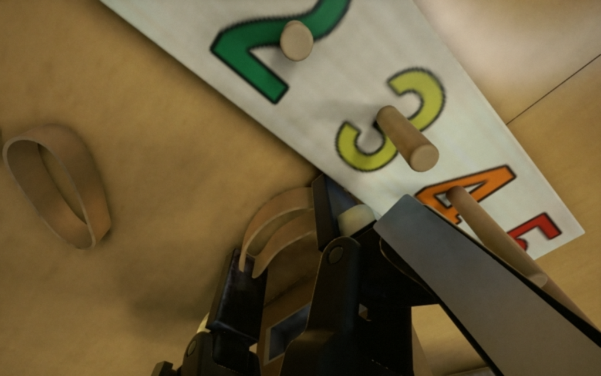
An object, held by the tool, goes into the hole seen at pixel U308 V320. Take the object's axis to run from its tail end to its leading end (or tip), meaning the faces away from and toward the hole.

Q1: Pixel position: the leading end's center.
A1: (292, 240)

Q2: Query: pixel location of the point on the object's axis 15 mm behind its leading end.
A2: (267, 223)

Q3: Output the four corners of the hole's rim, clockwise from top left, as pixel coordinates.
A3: (270, 328), (351, 278), (358, 311), (268, 360)

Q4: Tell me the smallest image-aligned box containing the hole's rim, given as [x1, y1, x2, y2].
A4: [268, 278, 358, 360]

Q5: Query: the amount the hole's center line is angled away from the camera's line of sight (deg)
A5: 50°

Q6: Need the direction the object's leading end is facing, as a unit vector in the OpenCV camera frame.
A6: [0.71, 0.57, 0.41]

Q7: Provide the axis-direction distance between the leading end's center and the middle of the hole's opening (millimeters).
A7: 34 mm

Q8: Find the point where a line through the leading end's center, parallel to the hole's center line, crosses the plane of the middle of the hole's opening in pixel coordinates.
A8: (341, 274)

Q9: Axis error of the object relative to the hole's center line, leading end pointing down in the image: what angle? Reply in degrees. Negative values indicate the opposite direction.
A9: 0

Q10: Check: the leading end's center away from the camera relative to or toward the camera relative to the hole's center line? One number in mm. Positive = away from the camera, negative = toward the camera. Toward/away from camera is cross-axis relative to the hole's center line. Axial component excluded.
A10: -7

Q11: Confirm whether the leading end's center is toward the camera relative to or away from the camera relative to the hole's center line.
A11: toward

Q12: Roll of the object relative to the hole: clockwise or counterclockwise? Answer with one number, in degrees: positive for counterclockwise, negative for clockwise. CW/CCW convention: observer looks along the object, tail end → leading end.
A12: 0

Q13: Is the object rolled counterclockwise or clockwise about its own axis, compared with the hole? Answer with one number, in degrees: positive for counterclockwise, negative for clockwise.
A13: 0
